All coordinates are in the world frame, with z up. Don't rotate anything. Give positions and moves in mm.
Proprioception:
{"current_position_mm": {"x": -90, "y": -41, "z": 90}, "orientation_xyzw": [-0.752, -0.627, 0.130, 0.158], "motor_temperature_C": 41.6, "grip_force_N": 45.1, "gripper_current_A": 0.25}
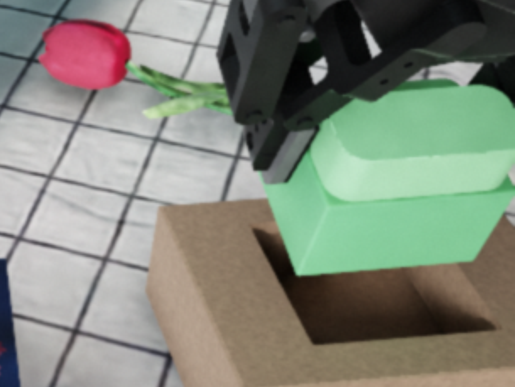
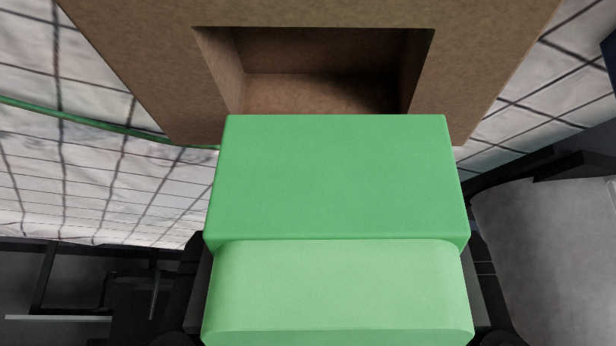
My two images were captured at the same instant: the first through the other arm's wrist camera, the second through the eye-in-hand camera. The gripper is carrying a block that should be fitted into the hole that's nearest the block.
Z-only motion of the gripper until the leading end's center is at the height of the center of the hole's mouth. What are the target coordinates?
{"x": -90, "y": -41, "z": 64}
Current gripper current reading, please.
0.25 A
